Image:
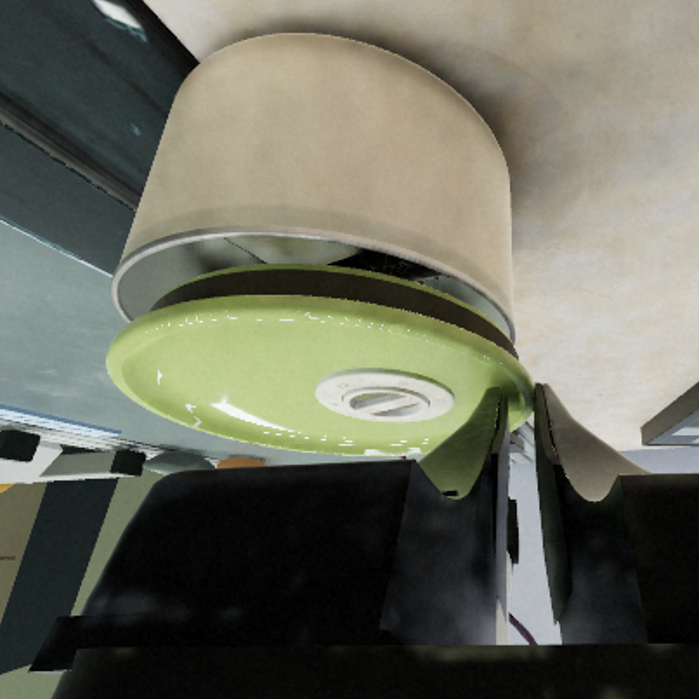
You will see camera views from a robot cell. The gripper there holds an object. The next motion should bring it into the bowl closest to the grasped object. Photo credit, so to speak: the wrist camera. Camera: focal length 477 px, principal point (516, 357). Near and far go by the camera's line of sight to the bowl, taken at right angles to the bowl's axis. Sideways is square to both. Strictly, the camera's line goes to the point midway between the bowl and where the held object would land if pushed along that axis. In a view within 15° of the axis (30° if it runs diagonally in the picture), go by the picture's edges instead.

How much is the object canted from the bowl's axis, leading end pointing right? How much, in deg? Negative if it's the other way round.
0
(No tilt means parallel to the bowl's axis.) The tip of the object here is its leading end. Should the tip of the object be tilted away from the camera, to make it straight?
No
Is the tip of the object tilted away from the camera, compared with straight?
Yes
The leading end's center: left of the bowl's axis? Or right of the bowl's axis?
right
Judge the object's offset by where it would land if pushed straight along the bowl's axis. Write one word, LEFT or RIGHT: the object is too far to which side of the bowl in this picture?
RIGHT
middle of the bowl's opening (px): (338, 339)
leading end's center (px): (352, 362)
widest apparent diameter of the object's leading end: 367 px
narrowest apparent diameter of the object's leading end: 146 px
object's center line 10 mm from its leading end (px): (348, 391)
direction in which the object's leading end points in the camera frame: [-0.03, -0.90, 0.43]
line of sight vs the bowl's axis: 67°
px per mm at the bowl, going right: 3.3
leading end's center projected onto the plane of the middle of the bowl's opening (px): (355, 343)
